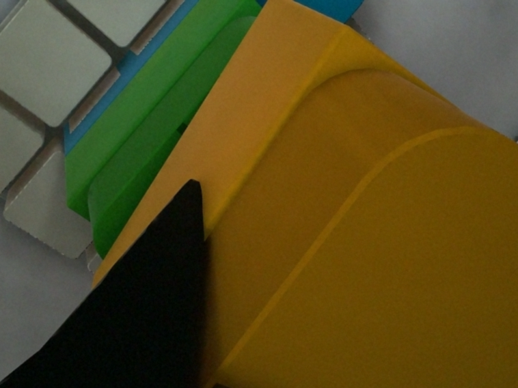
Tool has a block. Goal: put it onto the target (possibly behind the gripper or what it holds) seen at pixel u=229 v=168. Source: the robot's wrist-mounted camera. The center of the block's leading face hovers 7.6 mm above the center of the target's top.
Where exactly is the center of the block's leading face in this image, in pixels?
(244, 184)
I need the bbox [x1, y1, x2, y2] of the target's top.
[95, 25, 355, 299]
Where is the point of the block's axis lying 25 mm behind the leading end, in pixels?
(268, 253)
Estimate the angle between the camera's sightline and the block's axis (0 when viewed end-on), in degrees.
25
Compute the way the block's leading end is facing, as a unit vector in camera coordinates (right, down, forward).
[-0.17, -0.42, 0.89]
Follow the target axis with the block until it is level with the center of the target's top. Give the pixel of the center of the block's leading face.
(232, 172)
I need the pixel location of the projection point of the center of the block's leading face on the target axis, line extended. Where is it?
(241, 180)
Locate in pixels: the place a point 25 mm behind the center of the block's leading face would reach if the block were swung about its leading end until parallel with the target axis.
(296, 239)
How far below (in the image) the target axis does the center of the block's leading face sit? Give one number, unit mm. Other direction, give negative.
0.9
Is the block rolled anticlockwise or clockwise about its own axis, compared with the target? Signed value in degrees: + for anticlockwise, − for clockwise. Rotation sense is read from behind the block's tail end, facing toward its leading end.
11
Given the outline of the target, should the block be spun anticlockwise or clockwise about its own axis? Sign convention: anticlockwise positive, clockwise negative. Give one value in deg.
-11
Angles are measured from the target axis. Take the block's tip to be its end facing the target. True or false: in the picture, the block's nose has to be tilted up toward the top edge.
False
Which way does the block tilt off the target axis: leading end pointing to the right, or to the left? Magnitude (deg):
10° right
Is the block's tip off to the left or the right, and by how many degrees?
The right, 10°
